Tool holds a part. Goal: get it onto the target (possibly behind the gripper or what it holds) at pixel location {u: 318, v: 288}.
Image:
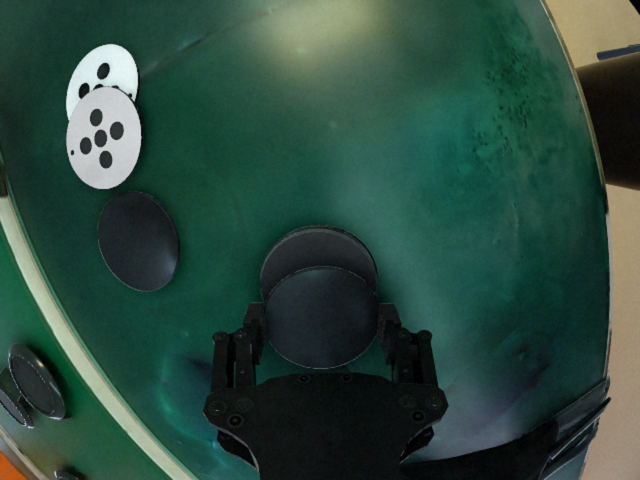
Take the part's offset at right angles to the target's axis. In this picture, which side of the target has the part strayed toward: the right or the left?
It has strayed toward the right.

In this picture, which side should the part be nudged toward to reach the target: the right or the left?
It should be nudged toward the left.

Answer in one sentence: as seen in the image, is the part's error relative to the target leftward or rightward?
Its error is rightward.

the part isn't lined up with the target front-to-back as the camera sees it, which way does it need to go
forward, toward the camera

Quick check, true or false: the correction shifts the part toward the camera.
True

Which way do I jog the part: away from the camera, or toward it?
toward

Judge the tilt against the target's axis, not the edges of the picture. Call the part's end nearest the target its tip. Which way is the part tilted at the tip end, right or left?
Left
